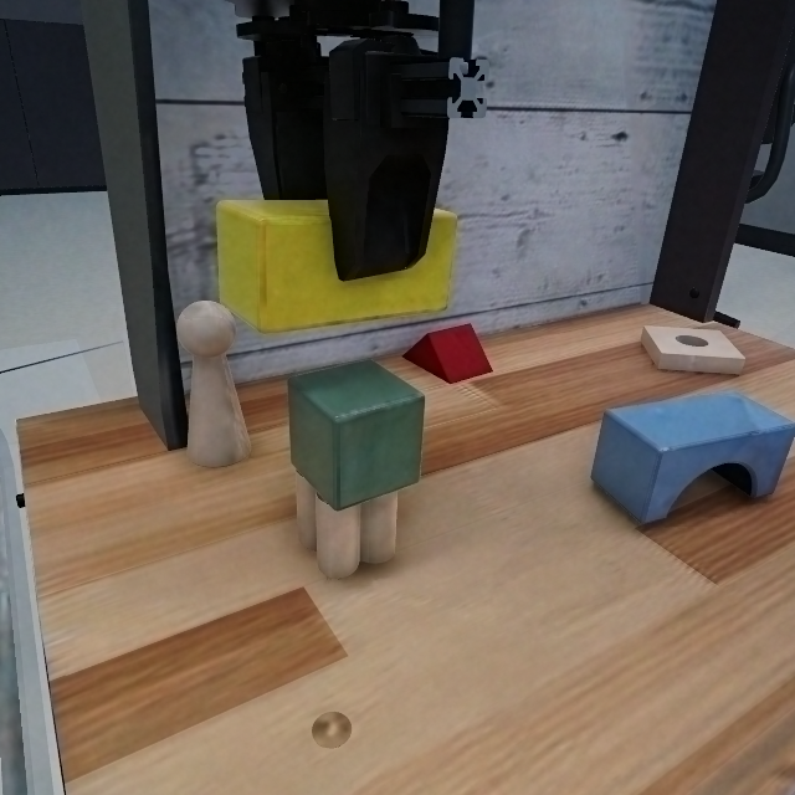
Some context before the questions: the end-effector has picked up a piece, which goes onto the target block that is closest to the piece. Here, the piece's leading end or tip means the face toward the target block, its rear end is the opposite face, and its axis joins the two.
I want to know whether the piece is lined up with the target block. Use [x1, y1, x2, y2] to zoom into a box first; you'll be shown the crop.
[200, 160, 510, 470]
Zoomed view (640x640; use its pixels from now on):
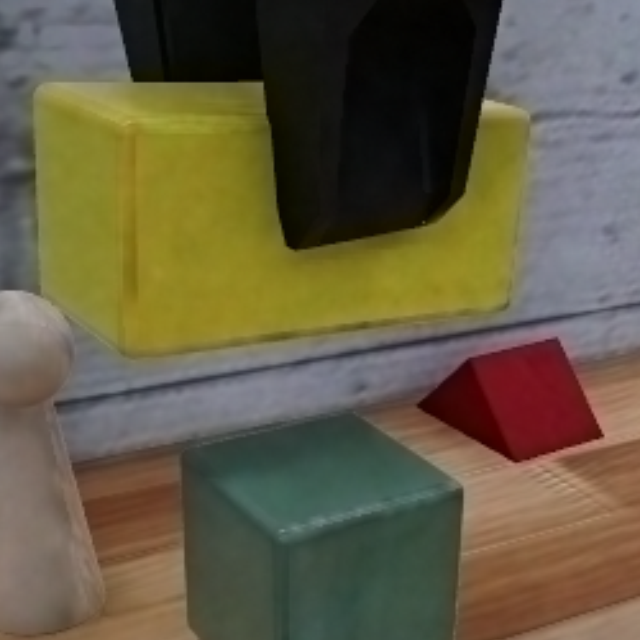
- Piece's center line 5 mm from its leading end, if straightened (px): [283, 273]
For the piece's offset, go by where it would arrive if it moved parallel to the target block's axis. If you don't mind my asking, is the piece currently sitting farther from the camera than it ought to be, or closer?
farther
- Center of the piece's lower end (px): [283, 308]
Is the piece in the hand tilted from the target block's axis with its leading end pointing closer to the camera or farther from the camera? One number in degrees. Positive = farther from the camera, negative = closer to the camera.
-2
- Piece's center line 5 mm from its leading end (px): [285, 273]
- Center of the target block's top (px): [319, 463]
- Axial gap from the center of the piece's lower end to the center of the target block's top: 14.9 mm
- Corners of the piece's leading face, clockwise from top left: [38, 301], [402, 265], [514, 314], [124, 366]
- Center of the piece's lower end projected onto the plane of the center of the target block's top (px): [284, 406]
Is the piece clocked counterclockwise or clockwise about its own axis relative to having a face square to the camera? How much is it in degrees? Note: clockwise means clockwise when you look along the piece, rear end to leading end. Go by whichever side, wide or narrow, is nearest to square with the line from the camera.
Counterclockwise, 30 degrees
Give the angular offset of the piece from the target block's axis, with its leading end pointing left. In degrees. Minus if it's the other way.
2
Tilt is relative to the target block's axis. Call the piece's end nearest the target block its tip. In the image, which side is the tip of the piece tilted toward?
Left
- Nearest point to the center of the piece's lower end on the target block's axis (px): [320, 357]
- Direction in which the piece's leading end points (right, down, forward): [-0.08, 0.91, 0.41]
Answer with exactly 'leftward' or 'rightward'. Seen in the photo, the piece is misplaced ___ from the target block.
leftward
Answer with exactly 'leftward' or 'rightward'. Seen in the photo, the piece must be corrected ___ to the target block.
rightward
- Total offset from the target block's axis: 19.9 mm
